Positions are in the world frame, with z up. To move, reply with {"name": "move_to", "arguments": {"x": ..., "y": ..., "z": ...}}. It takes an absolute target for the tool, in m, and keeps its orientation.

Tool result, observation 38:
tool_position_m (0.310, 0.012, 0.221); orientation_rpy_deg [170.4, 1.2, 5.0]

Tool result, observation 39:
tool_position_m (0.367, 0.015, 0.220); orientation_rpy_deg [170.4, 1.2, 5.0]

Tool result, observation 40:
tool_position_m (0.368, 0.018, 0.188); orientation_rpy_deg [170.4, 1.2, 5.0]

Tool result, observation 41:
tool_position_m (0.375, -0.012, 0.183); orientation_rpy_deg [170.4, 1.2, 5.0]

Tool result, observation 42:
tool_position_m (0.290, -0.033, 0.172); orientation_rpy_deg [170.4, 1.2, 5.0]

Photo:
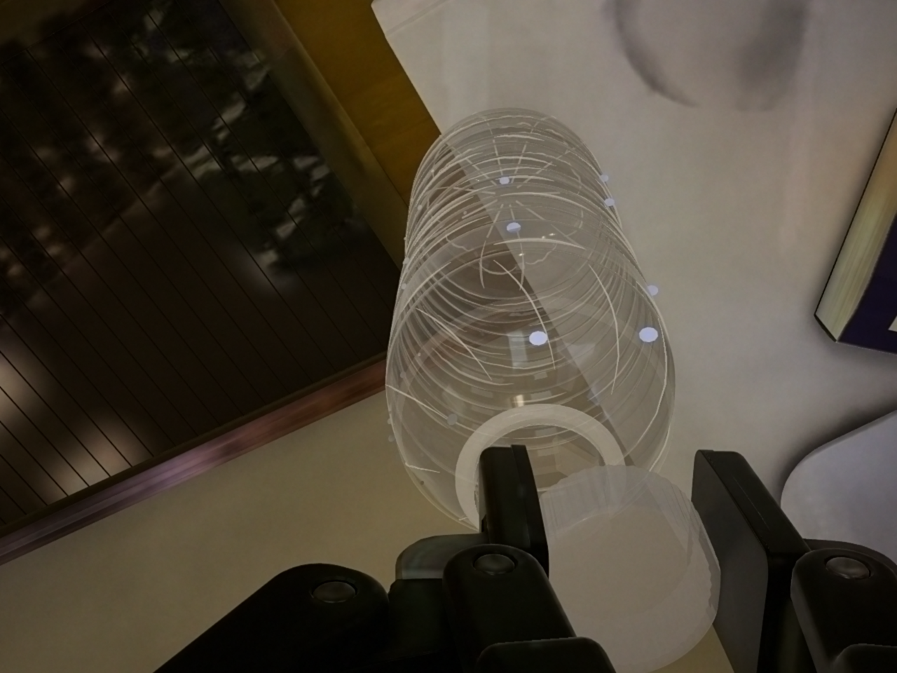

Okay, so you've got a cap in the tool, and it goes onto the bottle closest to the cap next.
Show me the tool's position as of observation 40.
(0.368, 0.018, 0.188)
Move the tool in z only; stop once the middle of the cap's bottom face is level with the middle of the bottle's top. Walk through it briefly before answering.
Now at (0.290, -0.033, 0.172)
Move by (0.000, 0.000, -0.019)
x: 0.290 + 0.000 = 0.290
y: -0.033 + 0.000 = -0.033
z: 0.172 - 0.019 = 0.153
=> {"name": "move_to", "arguments": {"x": 0.290, "y": -0.033, "z": 0.153}}
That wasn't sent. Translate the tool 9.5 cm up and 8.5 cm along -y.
{"name": "move_to", "arguments": {"x": 0.290, "y": -0.118, "z": 0.267}}
